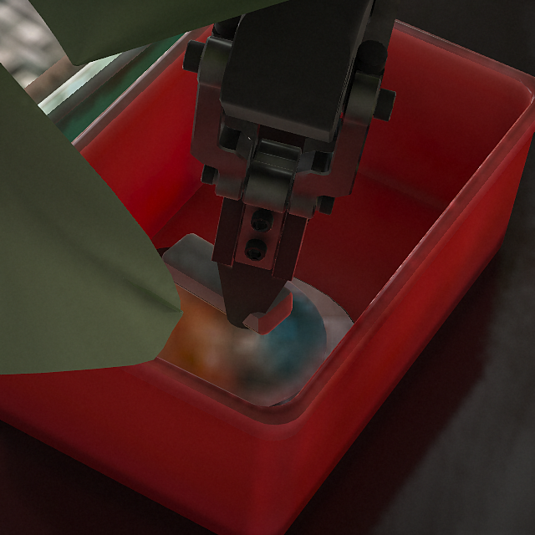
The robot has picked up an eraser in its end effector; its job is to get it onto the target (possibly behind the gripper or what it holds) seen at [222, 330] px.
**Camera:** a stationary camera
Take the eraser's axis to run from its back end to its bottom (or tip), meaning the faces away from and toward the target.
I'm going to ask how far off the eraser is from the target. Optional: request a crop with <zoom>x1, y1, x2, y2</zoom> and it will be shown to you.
<zoom>60, 190, 360, 490</zoom>
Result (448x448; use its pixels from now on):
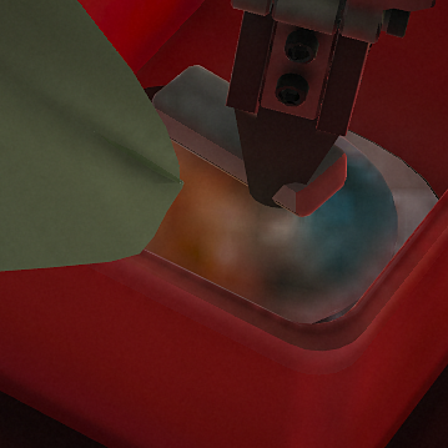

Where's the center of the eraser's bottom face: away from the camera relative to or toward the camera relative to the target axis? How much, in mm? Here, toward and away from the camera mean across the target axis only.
Away, 0.3 mm

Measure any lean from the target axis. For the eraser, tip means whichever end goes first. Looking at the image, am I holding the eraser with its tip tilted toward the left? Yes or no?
No

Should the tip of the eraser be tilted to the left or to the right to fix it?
The tip should be tilted to the left.

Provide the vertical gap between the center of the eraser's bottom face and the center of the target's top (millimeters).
13.0 mm

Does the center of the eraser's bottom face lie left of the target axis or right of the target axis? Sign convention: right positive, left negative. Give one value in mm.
0.4

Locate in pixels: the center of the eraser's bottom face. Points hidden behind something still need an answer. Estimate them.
(248, 158)

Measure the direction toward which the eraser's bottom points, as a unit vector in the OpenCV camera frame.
[-0.01, 0.71, 0.70]

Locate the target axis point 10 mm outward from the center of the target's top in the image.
(245, 170)

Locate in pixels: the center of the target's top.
(242, 209)

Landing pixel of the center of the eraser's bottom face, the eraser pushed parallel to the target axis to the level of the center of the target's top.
(245, 208)
